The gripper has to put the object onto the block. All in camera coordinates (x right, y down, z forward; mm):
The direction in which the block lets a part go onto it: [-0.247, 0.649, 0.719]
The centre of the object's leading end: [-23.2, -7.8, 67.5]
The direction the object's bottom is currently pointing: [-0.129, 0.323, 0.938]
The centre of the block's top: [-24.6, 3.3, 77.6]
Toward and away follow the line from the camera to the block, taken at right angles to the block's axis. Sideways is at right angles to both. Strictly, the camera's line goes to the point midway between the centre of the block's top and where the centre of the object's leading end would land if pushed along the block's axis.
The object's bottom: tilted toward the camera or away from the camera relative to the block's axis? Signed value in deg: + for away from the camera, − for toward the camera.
21
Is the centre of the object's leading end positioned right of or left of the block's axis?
Left
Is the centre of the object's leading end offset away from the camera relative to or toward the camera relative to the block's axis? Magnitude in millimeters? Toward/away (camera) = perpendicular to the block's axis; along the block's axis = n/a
1.9 mm away
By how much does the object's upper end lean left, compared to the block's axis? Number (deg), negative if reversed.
10
